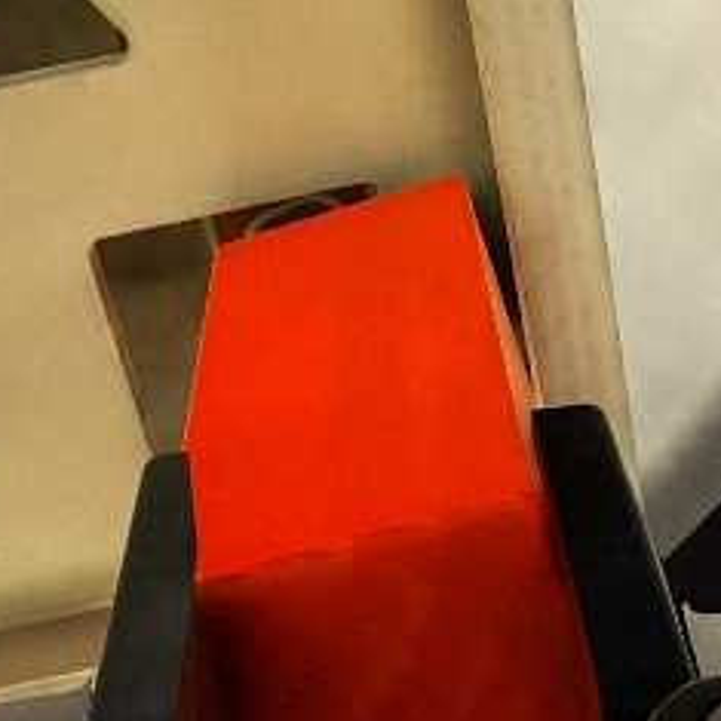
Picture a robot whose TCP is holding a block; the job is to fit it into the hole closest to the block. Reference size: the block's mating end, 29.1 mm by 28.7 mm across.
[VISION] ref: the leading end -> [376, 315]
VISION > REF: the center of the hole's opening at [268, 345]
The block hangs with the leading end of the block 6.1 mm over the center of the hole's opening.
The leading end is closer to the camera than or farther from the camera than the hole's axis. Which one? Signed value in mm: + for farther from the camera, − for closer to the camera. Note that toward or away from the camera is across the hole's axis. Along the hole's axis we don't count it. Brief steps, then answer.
Leading end at [376, 315], hole at [268, 345]
Gap along the axis ≈ 6.1 mm
Pushed straight in, it lands at [373, 294]
Its miss has a component of 46.3 px closer to the camera
Scale that way ≈ 7.63 px/mm
Offset = 46.3 / 7.63 = 6.1 mm
Answer: -6.1
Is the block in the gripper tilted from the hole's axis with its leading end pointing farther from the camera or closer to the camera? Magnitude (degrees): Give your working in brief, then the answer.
If it were straight, the block would be seen about 24° from end-on
It's seen about 28° from end-on
Its tail end leans 28 - 24 = 4° farther from the camera, so its leading end points closer to the camera
Answer: Closer, 4°
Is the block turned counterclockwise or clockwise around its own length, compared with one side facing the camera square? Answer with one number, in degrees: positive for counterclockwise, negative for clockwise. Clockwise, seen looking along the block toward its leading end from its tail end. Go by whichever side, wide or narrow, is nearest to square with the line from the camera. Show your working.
Across its leading end, its midline runs from [259, 351] to [496, 278]
Square to the camera, that would run from [251, 325] to [501, 305]
So it's rolled about 14° counterclockwise
Answer: 14
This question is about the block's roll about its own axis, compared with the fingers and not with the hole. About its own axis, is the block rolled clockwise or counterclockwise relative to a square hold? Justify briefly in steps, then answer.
Across its leading end, its midline runs from [259, 351] to [496, 278]
Square in the fingers, that would run from [252, 331] to [500, 299]
So it's rolled about 11° counterclockwise
Answer: Counterclockwise
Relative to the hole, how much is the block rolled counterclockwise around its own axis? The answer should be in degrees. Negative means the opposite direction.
7
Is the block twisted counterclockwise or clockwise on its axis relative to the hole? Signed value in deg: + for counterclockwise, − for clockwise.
7
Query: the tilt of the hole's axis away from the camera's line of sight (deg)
25°
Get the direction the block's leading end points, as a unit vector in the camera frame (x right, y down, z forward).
[-0.05, -0.49, 0.87]
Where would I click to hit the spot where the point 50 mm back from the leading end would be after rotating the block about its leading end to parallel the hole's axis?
[408, 564]
